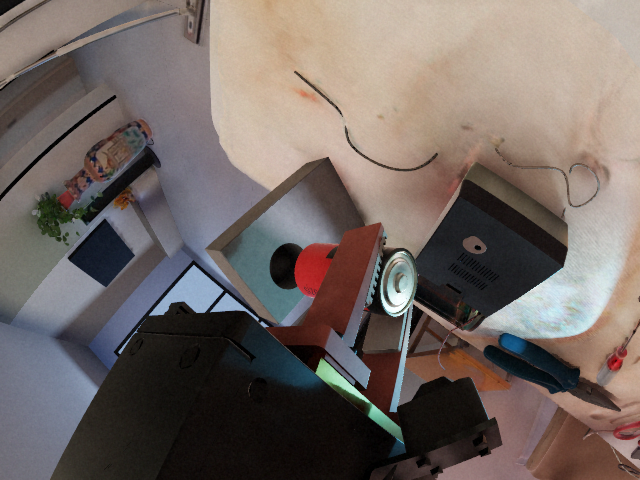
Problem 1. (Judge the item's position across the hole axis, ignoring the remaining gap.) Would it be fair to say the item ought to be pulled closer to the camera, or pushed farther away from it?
pushed
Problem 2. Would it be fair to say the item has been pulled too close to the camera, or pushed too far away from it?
pulled
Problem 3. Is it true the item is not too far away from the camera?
Yes
